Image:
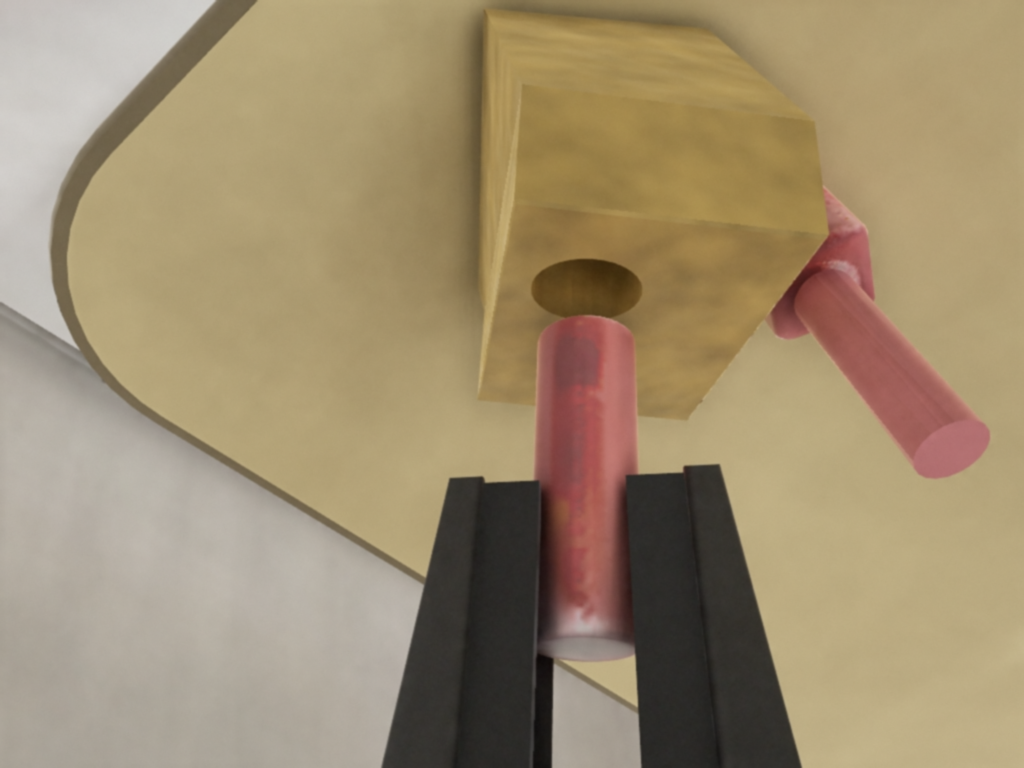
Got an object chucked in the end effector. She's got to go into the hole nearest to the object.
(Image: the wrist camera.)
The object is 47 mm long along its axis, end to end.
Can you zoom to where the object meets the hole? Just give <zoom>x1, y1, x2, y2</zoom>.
<zoom>290, 160, 880, 750</zoom>
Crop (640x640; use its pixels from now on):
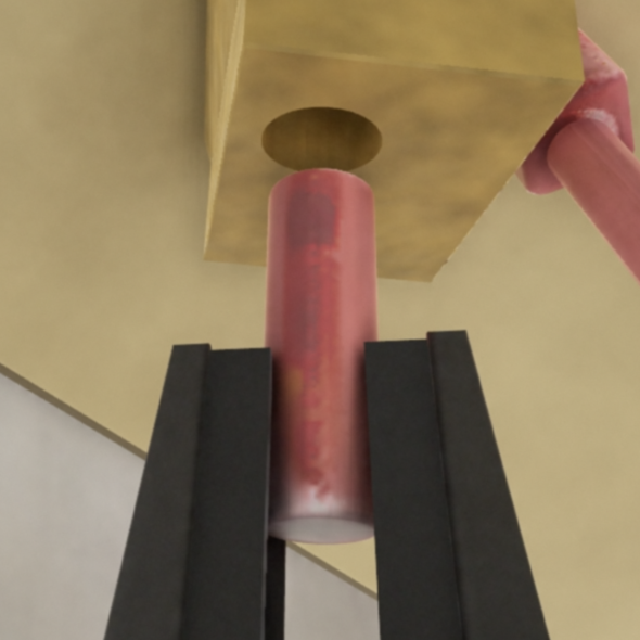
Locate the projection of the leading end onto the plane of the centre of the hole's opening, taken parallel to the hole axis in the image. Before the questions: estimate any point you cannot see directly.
(322, 148)
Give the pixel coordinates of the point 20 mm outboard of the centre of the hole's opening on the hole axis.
(318, 269)
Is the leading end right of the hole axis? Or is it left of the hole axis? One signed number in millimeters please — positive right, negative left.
0.1
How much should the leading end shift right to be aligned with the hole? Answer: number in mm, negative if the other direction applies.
-0.1
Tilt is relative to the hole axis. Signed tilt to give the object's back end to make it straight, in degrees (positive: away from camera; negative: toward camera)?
+5°
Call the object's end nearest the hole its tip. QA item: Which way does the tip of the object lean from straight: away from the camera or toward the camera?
The tip leans 5° away from the camera.
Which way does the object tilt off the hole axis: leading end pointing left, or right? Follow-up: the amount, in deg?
1° left
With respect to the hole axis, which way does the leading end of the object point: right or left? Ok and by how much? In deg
1° left
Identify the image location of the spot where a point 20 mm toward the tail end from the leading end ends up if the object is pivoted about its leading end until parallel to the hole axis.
(318, 324)
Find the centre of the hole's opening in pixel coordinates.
(321, 142)
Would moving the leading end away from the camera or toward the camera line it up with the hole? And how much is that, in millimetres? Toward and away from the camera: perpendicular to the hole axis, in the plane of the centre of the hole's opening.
1.7 mm toward
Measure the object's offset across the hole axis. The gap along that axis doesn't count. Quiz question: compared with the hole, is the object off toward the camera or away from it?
Away from it
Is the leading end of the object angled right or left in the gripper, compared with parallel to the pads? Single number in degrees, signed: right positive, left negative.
1
